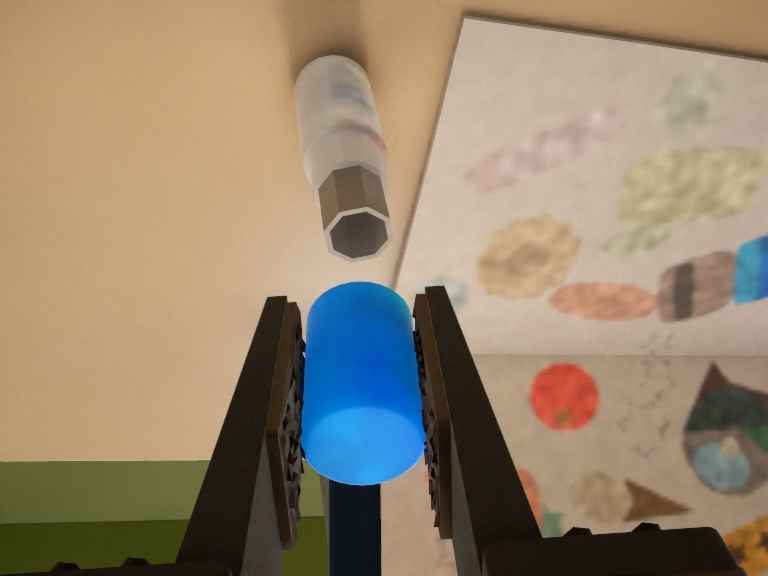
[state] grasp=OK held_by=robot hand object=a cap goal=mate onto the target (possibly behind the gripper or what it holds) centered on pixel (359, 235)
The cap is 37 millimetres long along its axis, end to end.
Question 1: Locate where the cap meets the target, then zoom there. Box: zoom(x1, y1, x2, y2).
zoom(120, 110, 530, 520)
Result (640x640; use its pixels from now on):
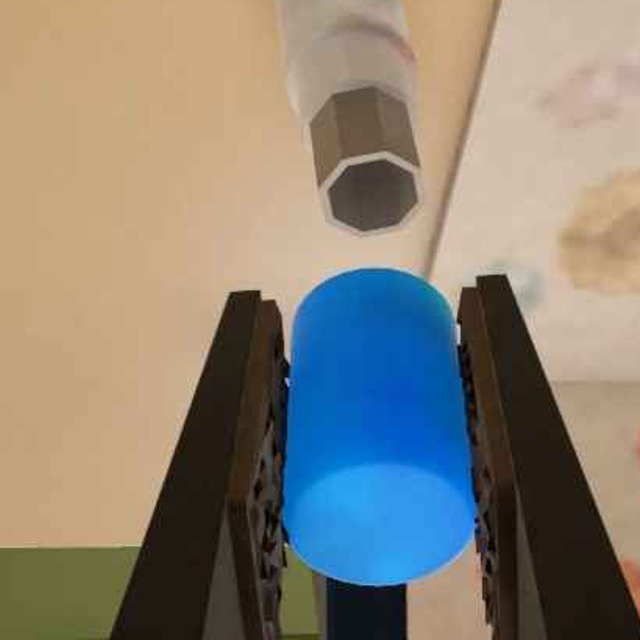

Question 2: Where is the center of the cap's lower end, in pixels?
(373, 332)

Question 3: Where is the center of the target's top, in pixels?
(373, 196)

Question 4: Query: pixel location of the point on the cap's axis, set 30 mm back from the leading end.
(379, 483)

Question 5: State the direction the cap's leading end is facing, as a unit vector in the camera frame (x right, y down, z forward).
[-0.05, -0.60, 0.80]

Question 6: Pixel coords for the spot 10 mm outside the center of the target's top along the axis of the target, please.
(380, 234)

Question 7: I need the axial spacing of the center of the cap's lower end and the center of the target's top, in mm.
34.9 mm

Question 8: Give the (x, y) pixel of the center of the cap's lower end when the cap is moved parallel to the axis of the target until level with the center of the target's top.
(350, 185)

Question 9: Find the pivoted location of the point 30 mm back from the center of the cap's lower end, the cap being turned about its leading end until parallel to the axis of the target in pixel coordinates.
(400, 497)

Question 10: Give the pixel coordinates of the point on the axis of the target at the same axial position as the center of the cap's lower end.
(399, 342)

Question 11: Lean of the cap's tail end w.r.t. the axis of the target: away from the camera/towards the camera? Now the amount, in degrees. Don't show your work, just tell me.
Towards, 6 degrees

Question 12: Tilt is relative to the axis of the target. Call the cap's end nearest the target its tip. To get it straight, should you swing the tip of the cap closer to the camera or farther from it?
closer

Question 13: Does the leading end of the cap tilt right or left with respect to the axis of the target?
Right

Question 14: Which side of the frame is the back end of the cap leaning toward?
Left

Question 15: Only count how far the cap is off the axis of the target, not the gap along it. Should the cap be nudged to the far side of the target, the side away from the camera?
Yes

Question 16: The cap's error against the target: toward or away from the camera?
Toward

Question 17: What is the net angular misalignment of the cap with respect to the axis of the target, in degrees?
8 degrees
